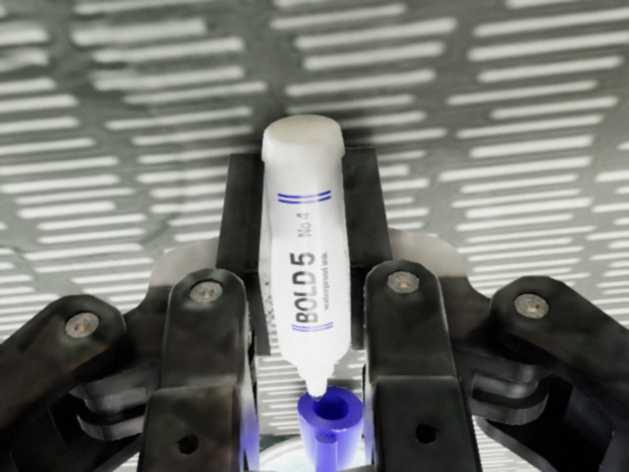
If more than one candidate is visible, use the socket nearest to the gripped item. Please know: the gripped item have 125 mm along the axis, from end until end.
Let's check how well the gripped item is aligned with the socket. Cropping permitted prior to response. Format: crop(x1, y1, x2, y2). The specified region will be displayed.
crop(260, 340, 360, 440)
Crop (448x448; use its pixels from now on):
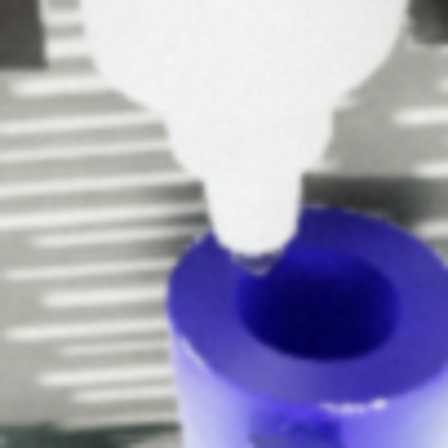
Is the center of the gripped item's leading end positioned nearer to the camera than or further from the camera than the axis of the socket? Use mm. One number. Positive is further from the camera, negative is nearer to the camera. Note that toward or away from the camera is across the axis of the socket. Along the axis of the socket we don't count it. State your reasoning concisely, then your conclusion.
Leading end at [258, 269], socket at [317, 305]
Gap along the axis ≈ 0.8 mm
Pushed straight in, it lands at [258, 274]
Its miss has a component of 31.7 px further from the camera
Scale that way ≈ 12.53 px/mm
Offset = 31.7 / 12.53 = 2.5 mm
Answer: 2.5
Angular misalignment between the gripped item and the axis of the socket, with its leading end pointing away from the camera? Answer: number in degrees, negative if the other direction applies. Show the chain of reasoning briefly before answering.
If it were straight, the gripped item would be seen about 26° from end-on
It's seen about 24° from end-on
Its tail end leans 26 - 24 = 2° nearer to the camera, so its leading end points further from the camera
Answer: 2
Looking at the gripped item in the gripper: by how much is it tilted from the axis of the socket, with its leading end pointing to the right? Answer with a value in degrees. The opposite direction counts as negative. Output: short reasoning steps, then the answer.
Leading end at [258, 269]
30 mm back along its center line: [245, 80]
If it were straight, that would be at [251, 69]
The difference has a component of 5.5 px to the left
At about 14.98 px/mm, that's 5.5 / 14.98 = 0.4 mm
Its tail end leans asin(0.4 / 30) = 1° that way, so its leading end points to the right
Answer: 1
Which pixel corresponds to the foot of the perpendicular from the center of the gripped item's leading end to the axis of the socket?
[317, 300]
